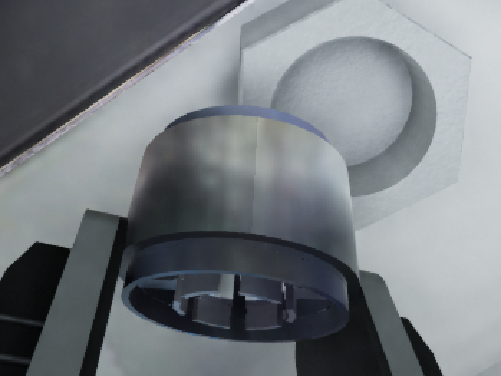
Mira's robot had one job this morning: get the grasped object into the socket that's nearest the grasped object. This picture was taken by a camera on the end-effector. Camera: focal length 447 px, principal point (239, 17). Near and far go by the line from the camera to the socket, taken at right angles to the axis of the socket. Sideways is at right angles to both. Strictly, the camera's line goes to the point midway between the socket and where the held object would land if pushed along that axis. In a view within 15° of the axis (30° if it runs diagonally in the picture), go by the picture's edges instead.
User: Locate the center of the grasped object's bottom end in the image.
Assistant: (245, 159)

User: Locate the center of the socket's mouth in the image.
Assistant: (353, 118)

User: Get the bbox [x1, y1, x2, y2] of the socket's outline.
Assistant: [269, 36, 436, 196]

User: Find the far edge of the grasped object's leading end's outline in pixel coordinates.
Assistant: (279, 199)

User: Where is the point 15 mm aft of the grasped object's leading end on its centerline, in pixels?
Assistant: (238, 245)

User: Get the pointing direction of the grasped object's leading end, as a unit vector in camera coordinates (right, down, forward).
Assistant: [0.08, -0.67, 0.74]

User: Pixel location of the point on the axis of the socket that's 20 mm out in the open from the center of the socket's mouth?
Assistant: (381, 159)

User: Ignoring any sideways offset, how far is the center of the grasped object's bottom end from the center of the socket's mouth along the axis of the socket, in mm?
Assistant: 19 mm

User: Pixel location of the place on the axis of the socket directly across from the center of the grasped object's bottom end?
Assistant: (380, 157)

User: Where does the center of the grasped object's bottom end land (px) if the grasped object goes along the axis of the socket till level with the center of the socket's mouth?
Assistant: (243, 119)

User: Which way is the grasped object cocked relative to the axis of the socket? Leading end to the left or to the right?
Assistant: right

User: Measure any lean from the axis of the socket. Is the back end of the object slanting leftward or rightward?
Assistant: It slants leftward.

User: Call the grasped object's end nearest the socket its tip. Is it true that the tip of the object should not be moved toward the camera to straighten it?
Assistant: Yes

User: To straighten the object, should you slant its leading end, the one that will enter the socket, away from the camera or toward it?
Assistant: away

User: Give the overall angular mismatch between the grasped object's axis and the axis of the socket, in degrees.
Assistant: 34
